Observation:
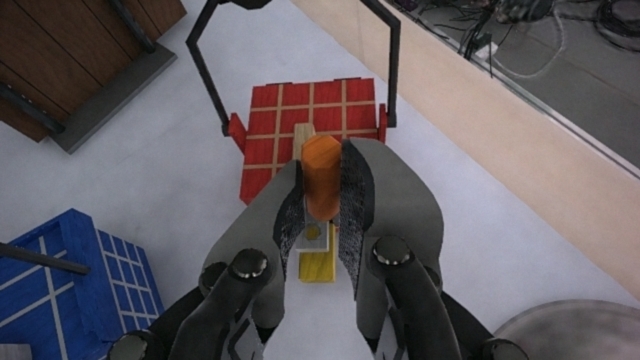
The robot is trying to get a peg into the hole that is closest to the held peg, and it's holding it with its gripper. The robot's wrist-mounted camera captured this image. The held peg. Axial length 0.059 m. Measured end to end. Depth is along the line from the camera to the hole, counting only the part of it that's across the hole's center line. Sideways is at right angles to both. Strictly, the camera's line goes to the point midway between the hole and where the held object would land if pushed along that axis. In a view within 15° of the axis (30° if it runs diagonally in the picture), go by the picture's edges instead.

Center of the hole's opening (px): (311, 231)
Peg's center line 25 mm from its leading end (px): (323, 196)
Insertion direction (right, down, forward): [0.13, 0.42, 0.90]
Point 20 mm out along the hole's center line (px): (304, 218)
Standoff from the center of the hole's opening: 17 mm
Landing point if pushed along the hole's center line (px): (327, 230)
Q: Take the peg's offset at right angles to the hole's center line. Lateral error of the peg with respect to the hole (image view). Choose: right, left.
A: Right
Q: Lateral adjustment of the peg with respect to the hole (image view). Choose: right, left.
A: Left
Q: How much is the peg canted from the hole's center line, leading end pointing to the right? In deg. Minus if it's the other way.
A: -7
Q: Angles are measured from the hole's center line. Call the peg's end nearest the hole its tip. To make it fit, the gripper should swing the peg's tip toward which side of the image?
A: Right
